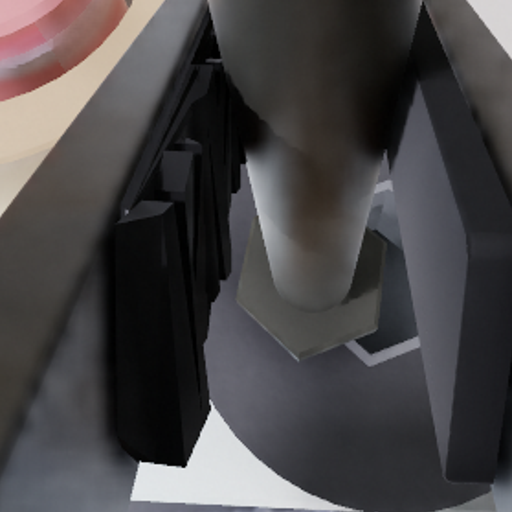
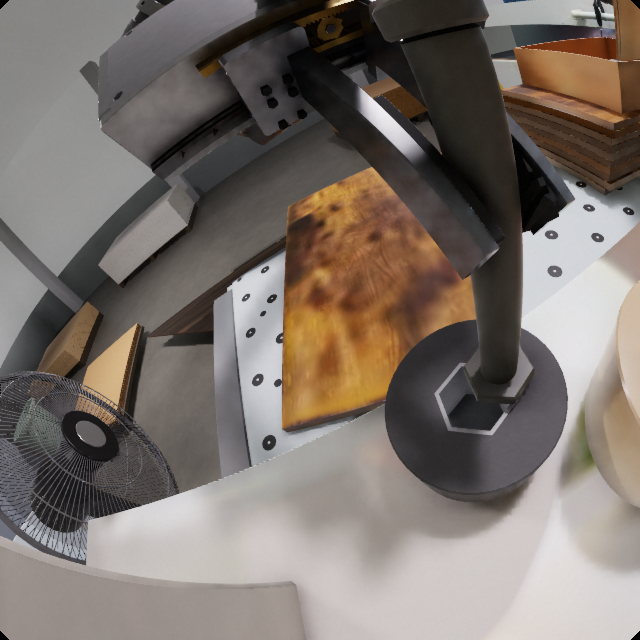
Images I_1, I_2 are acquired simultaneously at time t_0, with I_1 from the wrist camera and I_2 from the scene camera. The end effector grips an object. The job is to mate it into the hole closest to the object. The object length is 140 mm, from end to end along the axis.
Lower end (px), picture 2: (498, 374)

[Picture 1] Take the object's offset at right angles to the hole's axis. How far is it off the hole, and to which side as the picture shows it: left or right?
15.0 mm to the left

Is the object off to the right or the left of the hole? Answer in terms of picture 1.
It's off to the left.
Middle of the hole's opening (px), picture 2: (475, 396)

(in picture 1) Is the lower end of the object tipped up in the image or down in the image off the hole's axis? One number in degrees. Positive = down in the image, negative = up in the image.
-0.9
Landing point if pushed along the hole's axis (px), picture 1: (312, 277)
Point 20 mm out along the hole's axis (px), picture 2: (474, 377)
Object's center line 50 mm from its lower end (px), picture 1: (316, 209)
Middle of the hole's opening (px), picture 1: (380, 266)
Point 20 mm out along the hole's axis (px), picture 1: (389, 242)

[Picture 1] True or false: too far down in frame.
True

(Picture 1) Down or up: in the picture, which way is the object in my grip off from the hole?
down
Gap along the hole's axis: 0.9 mm
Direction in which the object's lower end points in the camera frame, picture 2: [0.46, 0.60, 0.65]
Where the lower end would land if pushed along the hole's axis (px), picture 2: (498, 375)
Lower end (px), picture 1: (312, 276)
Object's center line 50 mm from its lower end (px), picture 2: (497, 304)

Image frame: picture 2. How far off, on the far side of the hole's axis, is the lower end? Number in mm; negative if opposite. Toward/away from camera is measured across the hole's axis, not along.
10.3

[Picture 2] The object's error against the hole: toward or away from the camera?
Away
